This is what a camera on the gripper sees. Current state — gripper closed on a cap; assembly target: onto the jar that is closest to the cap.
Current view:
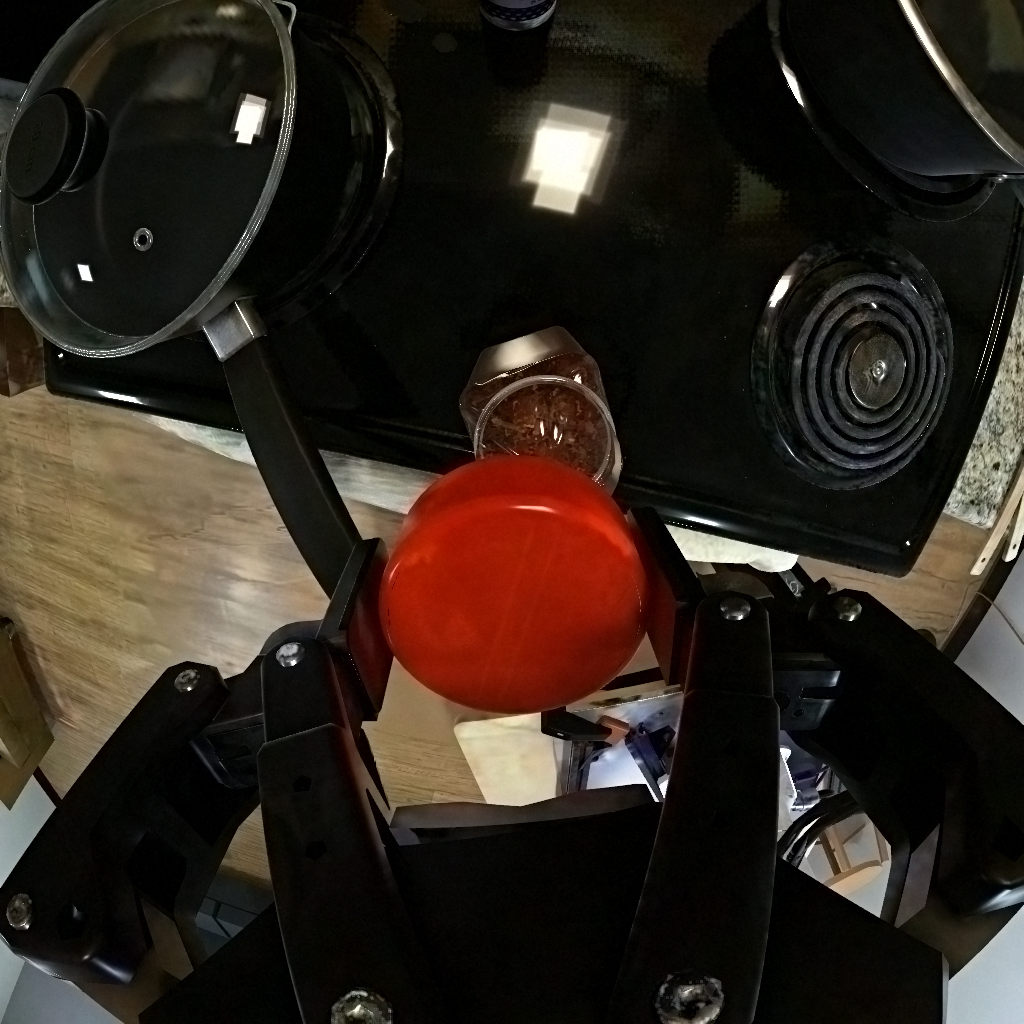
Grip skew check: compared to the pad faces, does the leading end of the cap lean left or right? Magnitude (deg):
3° right
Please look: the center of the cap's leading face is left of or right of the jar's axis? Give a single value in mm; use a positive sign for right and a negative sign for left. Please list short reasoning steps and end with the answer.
Leading end at (514, 568), jar at (548, 465)
Gap along the axis ≈ 61.8 mm
Pushed straight on, it lands at (514, 469)
Its miss has a component of 34.2 px left
Scale that way ≈ 2.93 px/mm
Offset = 34.2 / 2.93 = 11.7 mm
Answer: -11.7
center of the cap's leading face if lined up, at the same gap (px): (563, 562)
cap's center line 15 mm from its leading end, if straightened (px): (513, 607)
